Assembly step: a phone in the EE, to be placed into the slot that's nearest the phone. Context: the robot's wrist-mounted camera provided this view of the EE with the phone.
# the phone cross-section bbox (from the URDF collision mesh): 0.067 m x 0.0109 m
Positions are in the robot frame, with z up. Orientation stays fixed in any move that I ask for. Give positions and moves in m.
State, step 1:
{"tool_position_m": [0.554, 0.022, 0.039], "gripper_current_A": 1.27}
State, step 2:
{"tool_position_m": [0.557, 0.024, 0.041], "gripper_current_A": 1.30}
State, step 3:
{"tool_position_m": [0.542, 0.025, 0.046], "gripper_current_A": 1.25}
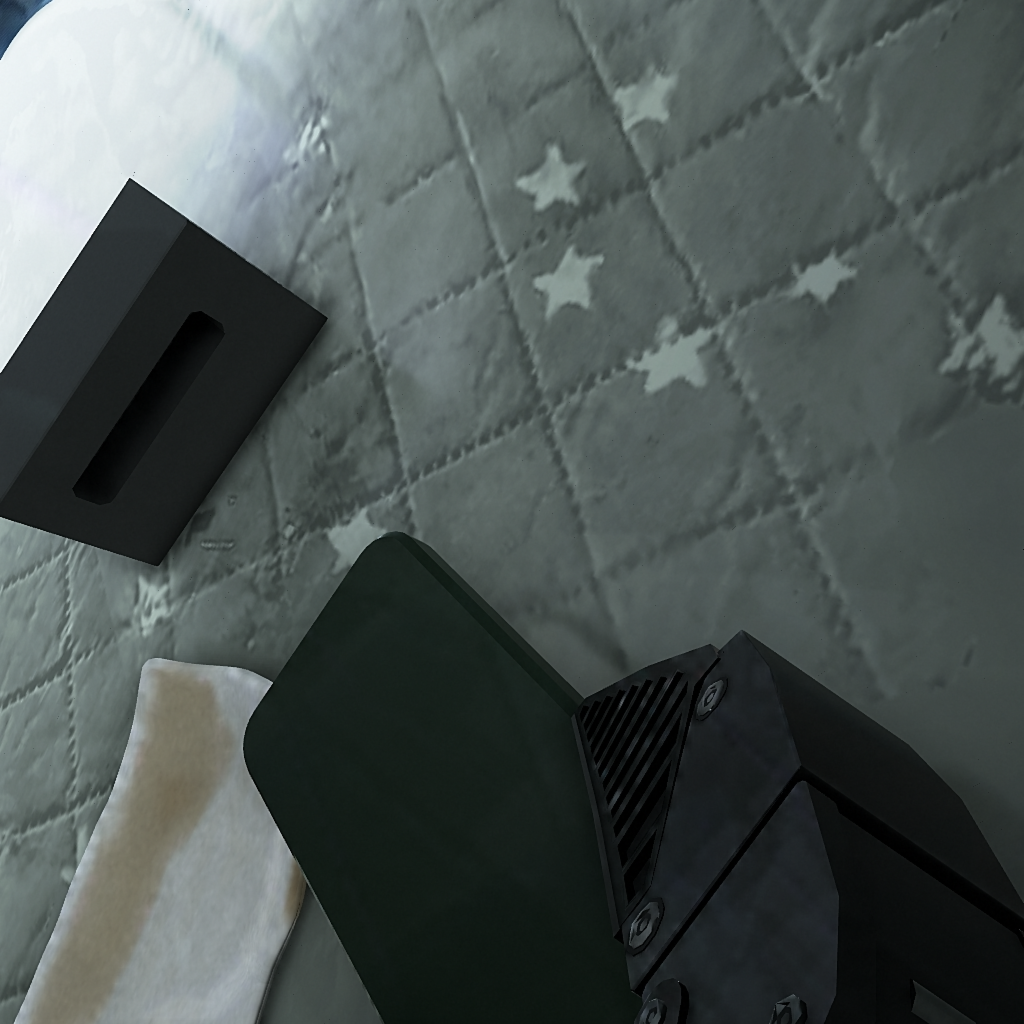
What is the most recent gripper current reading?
1.25 A
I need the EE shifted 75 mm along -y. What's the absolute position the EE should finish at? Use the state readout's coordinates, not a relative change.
[0.542, -0.050, 0.046]
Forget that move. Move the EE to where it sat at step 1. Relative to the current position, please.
[0.012, -0.003, -0.007]
